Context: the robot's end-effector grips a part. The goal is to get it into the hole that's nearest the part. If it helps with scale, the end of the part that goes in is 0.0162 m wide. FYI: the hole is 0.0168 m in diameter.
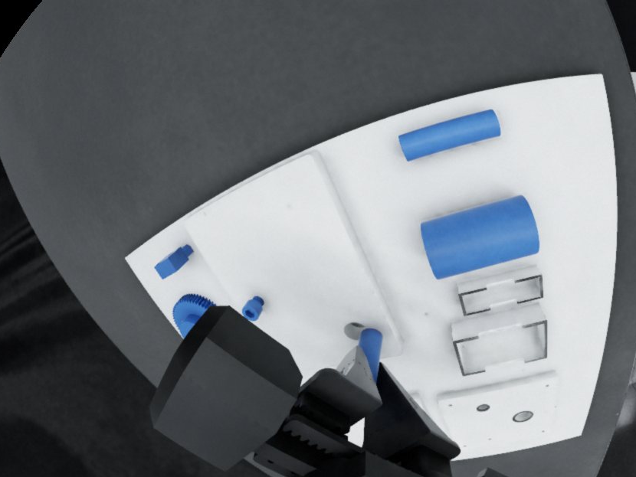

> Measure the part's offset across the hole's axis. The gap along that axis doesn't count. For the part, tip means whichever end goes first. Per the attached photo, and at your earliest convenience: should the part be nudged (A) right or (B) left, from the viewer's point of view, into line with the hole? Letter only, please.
B

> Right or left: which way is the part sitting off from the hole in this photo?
right
